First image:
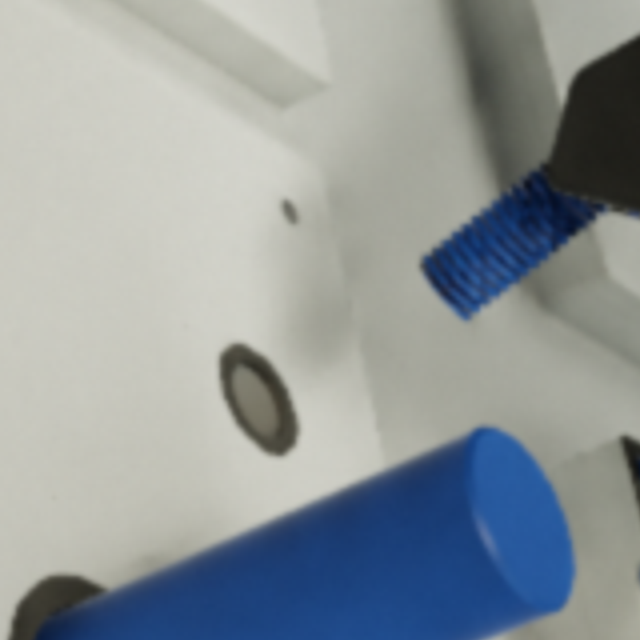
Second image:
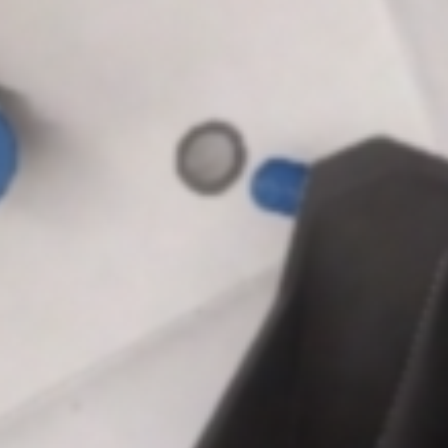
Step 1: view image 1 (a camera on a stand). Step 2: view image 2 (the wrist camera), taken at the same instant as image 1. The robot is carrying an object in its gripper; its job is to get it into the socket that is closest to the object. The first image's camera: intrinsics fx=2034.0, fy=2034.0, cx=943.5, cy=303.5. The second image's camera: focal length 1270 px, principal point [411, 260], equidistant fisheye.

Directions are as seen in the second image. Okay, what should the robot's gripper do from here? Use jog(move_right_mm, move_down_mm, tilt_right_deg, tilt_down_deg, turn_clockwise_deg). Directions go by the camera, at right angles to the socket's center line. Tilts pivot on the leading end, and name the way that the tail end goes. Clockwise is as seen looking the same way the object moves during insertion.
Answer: jog(-2.0, 1.6, -17, 3, 0)
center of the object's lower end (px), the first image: [443, 289]
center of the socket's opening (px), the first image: [259, 399]
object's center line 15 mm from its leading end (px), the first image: [557, 200]
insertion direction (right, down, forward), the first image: [-0.90, 0.39, 0.18]
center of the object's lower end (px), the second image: [271, 183]
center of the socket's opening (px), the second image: [211, 158]
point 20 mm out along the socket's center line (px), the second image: [251, 189]
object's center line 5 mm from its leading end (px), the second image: [292, 188]
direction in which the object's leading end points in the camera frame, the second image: [-0.69, -0.20, 0.70]
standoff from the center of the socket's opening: 23.7 mm
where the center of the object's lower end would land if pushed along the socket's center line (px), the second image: [222, 147]
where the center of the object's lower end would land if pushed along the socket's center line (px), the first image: [251, 377]
